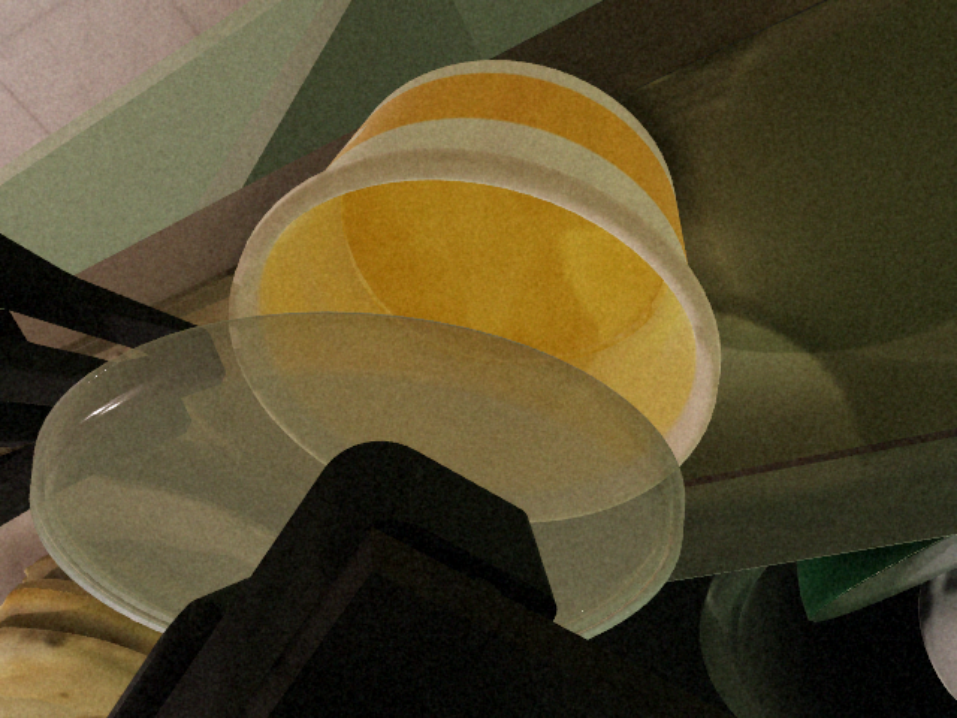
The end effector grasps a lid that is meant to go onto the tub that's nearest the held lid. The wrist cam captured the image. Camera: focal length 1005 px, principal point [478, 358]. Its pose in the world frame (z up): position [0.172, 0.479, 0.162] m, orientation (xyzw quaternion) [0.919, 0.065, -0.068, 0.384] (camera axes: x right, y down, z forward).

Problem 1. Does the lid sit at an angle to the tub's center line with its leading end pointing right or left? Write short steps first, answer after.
Leading end at [366, 517]
10 mm back along its center line: [361, 566]
If it were straight, that would be at [352, 562]
The difference has a component of 10.3 px right
At about 5.61 px/mm, that's 10.3 / 5.61 = 1.8 mm
Its tail end leans asin(1.8 / 10) = 10° that way, so its leading end points left
So: Left

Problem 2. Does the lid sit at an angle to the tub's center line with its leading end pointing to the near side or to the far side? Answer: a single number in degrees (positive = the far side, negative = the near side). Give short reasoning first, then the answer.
If it were straight, the lid would be seen about 56° from end-on
It's seen about 60° from end-on
Its tail end leans 60 - 56 = 4° to the far side, so its leading end points to the near side
So: -4

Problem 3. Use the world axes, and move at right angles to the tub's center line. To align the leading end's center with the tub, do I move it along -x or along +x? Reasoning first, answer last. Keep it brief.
Move right ≈ 11.2 mm, along [0.99, -0.15, 0.00]
Move to the far side ≈ -1.1 mm, along [-0.15, -0.99, 0.00]
x: 11.2 × 0.99 + -1.1 × -0.15 = 11.3 mm
So: +x

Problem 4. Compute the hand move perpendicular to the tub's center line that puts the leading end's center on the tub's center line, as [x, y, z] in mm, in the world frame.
[11.3, -0.7, 0.0]

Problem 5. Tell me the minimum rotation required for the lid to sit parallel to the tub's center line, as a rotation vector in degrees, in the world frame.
[-6, -10, 0]

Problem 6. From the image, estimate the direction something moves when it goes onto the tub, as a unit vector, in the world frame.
[0.00, 0.00, -1.00]
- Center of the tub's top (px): [466, 373]
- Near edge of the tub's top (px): [527, 177]
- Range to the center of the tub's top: 21.4 cm
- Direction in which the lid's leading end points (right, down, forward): [0.01, -0.78, 0.63]
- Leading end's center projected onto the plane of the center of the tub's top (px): [414, 362]
